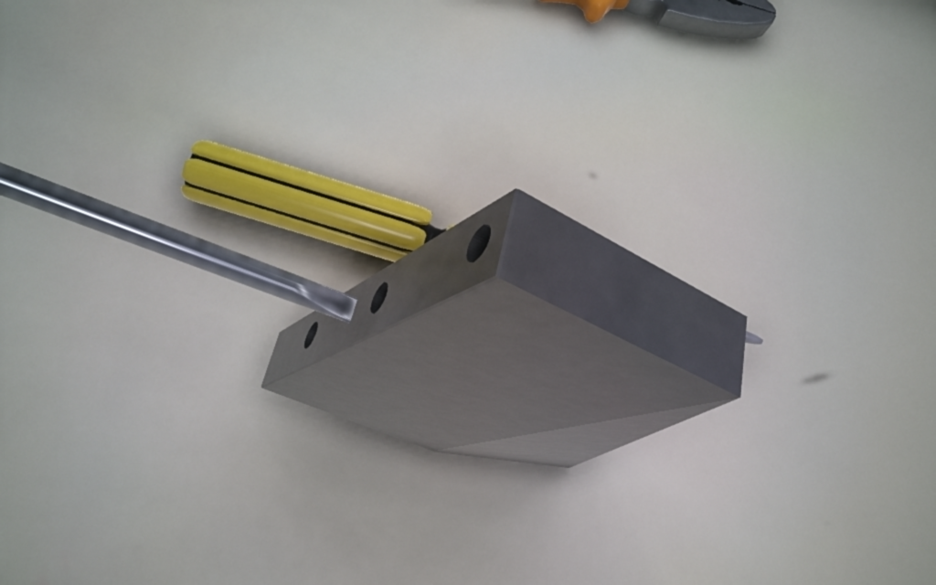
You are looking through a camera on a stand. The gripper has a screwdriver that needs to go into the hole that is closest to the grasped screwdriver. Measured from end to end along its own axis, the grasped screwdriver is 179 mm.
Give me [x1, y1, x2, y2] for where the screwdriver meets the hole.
[170, 190, 410, 430]
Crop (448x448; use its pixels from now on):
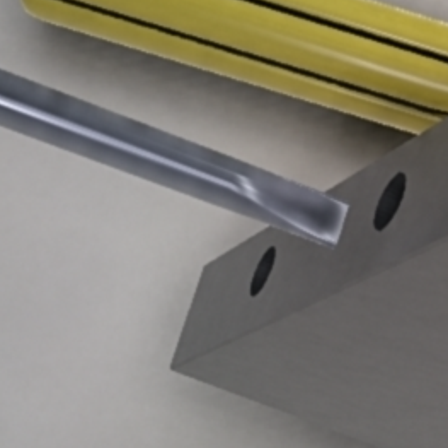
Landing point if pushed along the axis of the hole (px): [383, 243]
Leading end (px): [341, 225]

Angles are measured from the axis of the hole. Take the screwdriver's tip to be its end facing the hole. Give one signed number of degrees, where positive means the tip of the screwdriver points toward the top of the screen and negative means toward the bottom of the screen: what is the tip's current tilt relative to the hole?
3.0

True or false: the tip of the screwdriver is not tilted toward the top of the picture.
False

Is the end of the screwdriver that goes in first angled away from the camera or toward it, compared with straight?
toward

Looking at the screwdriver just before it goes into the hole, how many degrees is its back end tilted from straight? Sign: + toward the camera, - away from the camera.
-6.1°
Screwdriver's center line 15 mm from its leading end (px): [197, 171]
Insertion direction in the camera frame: [0.82, 0.39, 0.42]
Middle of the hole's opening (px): [389, 201]

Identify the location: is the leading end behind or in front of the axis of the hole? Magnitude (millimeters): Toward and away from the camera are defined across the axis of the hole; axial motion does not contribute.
4 mm in front
